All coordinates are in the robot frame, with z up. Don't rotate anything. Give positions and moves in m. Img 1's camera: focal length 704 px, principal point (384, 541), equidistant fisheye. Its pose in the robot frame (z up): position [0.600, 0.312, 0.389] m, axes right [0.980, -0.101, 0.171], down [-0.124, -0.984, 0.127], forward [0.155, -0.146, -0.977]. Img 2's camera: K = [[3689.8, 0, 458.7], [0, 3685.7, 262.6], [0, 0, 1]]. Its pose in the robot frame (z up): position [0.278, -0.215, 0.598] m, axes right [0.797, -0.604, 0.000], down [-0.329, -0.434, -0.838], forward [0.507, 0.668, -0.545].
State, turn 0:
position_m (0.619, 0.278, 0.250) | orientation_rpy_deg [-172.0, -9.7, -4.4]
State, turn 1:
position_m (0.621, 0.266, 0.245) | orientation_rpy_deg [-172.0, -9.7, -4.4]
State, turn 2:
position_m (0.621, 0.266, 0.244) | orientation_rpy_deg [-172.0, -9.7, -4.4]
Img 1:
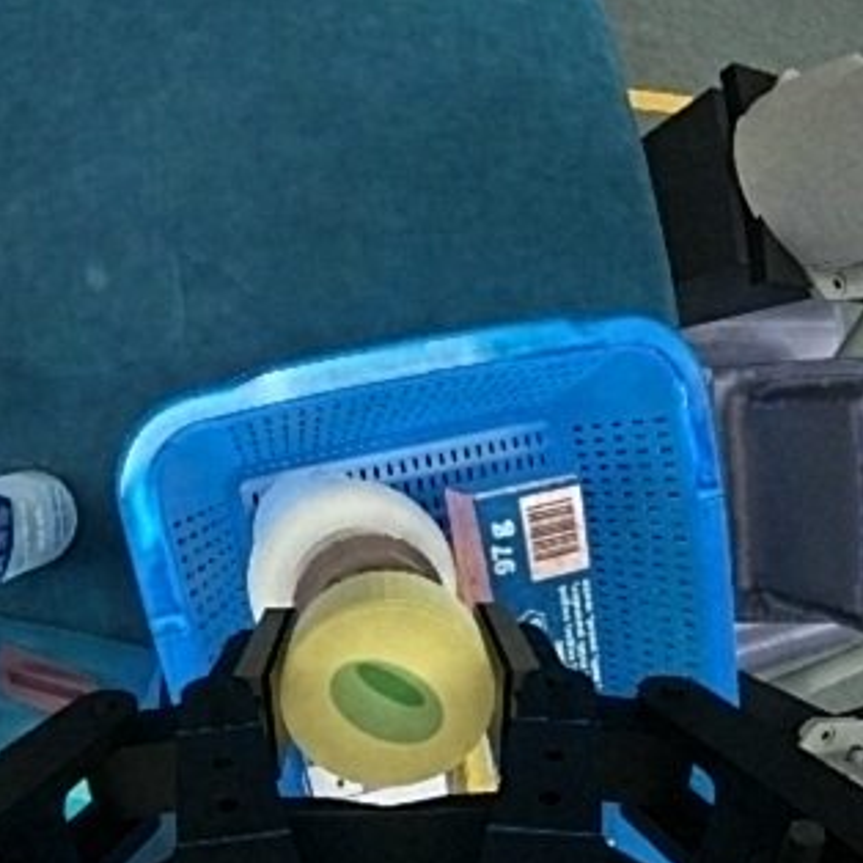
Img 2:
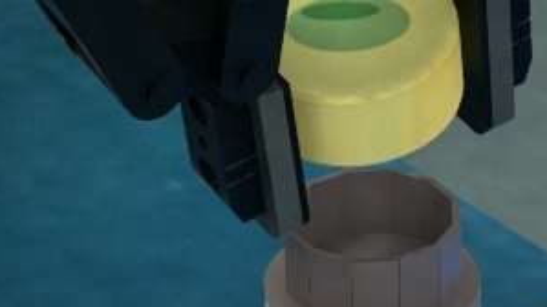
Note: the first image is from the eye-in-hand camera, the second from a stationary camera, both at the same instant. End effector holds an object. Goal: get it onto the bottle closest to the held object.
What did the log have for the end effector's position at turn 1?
(0.621, 0.266, 0.245)
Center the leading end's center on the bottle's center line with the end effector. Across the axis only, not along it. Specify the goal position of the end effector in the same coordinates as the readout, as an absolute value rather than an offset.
(0.624, 0.266, 0.244)
